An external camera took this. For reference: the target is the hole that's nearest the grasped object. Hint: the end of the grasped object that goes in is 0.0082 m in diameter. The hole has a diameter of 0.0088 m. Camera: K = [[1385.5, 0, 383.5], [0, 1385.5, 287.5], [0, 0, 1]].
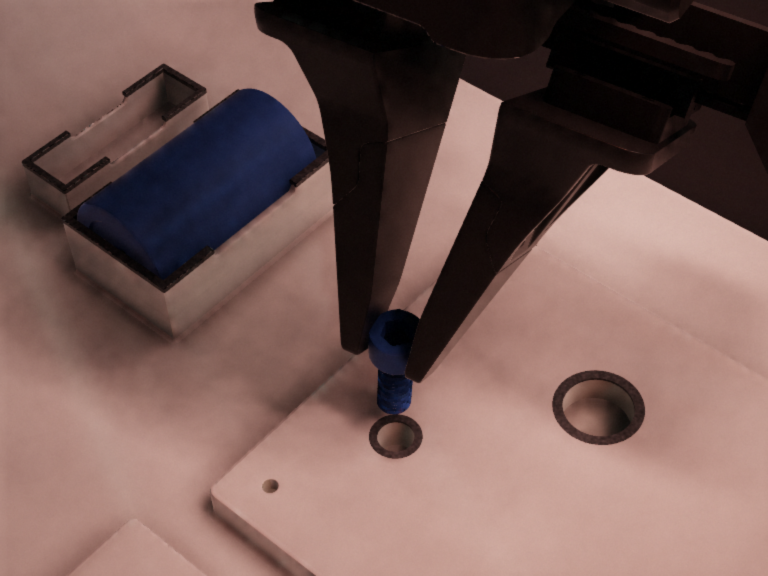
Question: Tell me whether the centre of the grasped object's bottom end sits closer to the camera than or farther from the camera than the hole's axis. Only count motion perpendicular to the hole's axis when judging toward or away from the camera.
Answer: farther
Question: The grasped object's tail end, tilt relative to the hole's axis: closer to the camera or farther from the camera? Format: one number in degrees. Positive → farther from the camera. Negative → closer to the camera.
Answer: -3
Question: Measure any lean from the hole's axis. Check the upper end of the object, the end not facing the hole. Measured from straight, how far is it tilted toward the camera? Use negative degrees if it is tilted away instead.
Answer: 3°
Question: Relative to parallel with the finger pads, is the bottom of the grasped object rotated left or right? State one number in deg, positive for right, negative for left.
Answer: 1
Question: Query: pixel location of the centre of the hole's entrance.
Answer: (395, 436)
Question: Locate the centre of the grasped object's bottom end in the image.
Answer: (394, 400)
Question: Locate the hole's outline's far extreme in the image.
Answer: (395, 420)
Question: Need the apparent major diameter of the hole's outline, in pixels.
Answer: 38
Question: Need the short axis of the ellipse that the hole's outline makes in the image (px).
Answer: 31
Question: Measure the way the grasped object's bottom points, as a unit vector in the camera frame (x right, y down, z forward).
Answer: [-0.02, 0.62, 0.79]
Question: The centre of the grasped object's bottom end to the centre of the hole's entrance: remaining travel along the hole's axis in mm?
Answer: 4.0 mm
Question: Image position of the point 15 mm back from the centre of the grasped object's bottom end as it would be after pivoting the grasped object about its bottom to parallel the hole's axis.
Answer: (392, 361)
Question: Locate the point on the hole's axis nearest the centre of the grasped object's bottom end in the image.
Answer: (395, 426)
